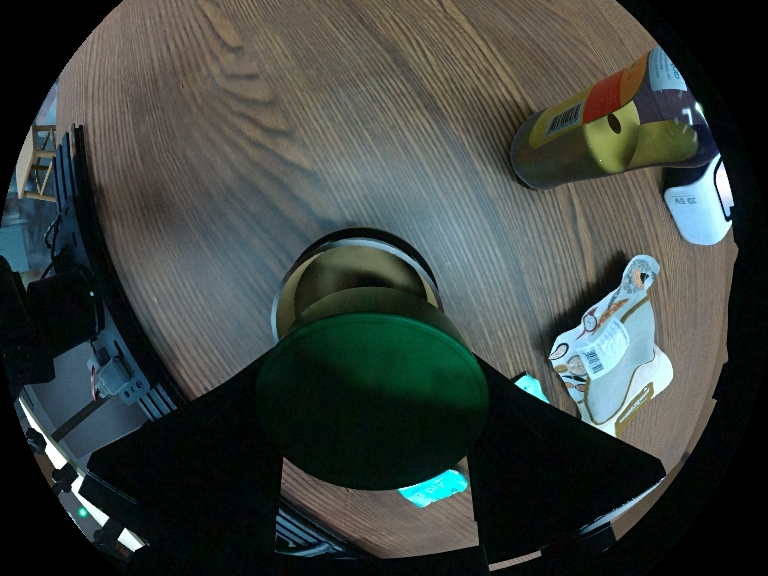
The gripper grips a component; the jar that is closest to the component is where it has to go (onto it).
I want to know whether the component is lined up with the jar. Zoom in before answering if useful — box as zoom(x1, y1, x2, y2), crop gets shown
zoom(160, 90, 580, 510)
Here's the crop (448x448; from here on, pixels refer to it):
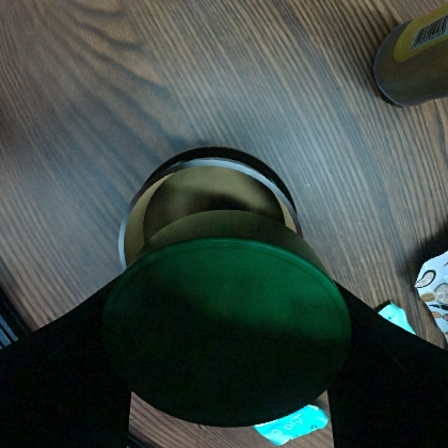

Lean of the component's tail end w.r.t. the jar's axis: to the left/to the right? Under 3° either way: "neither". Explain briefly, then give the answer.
Leading end at (227, 311)
20 mm back along its center line: (225, 352)
If it were straight, that would be at (226, 351)
The difference has a component of 1.3 px to the left
At about 3.79 px/mm, that's 1.3 / 3.79 = 0.3 mm
Its tail end leans asin(0.3 / 20) = 1° that way, so its leading end points to the right
=> neither

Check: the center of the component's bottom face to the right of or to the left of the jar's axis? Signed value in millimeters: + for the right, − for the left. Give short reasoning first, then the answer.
Leading end at (227, 311), jar at (209, 257)
Gap along the axis ≈ 2.5 mm
Pushed straight on, it lands at (227, 307)
Its miss has a component of 22.1 px to the right
Scale that way ≈ 3.14 px/mm
Offset = 22.1 / 3.14 = 7.0 mm
=> 7.0

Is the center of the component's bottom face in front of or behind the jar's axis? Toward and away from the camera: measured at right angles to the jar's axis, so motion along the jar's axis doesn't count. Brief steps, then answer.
Leading end at (227, 311), jar at (209, 257)
Gap along the axis ≈ 2.5 mm
Pushed straight on, it lands at (227, 307)
Its miss has a component of 48.8 px away from the viewer
Scale that way ≈ 2.76 px/mm
Offset = 48.8 / 2.76 = 17.7 mm
=> behind
